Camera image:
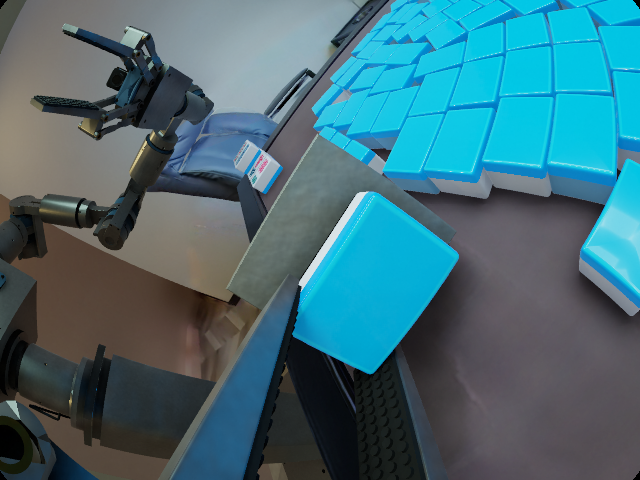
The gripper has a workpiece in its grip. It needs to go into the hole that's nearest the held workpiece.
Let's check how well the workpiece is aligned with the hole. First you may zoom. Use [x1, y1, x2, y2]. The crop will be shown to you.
[240, 110, 510, 380]
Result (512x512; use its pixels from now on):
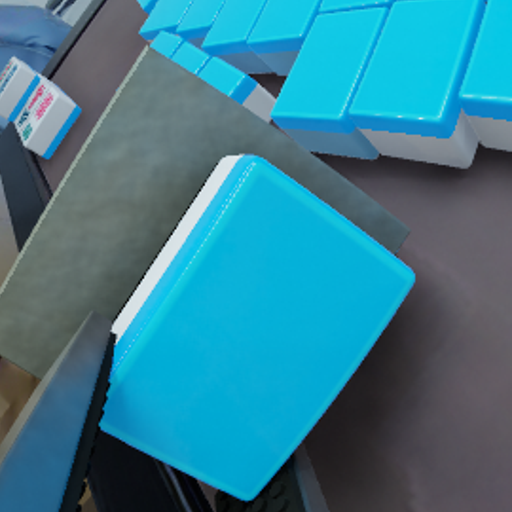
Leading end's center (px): (229, 308)
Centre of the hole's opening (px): (227, 304)
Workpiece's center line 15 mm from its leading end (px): (244, 332)
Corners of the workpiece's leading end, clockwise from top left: (225, 151), (365, 250), (229, 442), (86, 363)
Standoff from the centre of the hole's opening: 7.4 mm
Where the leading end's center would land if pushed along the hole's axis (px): (225, 297)
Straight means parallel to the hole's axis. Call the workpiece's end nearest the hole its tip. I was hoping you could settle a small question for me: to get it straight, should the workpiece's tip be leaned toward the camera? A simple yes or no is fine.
Yes
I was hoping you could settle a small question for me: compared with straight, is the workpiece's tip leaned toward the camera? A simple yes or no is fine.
No
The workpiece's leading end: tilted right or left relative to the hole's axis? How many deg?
5° left
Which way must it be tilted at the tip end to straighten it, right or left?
right
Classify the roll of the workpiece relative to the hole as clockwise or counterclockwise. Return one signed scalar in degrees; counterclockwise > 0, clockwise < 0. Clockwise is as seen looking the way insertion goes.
0
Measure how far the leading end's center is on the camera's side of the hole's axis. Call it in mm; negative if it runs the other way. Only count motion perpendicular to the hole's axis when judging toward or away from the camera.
1.8
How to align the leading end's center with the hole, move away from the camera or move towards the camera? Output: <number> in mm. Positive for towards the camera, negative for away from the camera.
-1.8
